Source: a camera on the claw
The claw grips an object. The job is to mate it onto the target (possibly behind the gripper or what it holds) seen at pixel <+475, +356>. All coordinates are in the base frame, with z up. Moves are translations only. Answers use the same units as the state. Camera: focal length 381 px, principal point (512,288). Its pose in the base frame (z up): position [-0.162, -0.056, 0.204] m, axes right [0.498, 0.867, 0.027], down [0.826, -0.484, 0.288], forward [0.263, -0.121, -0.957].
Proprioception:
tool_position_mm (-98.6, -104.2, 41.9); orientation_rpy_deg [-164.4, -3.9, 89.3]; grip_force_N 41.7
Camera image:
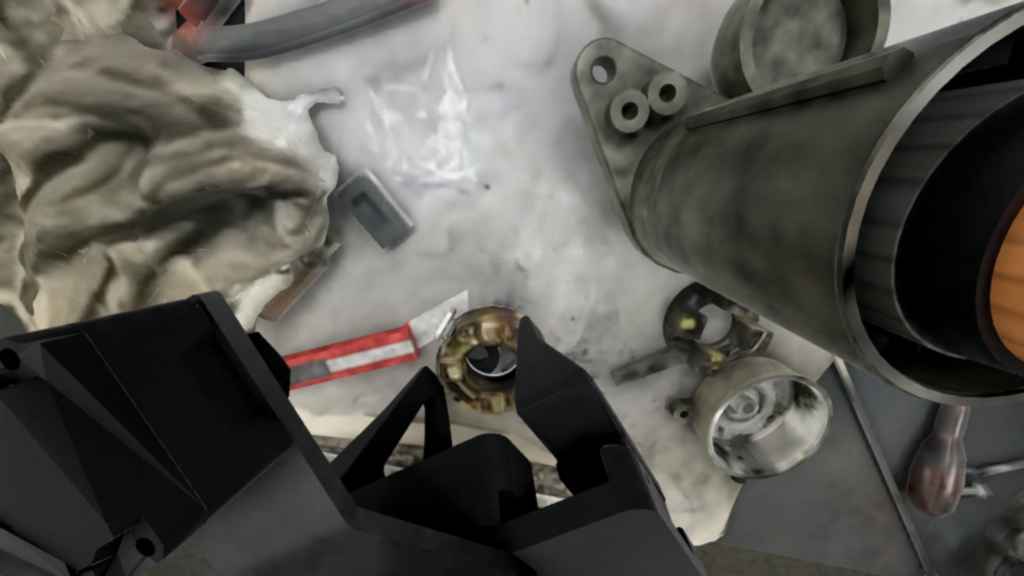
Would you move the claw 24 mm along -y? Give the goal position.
(-98.6, -128.2, 41.9)
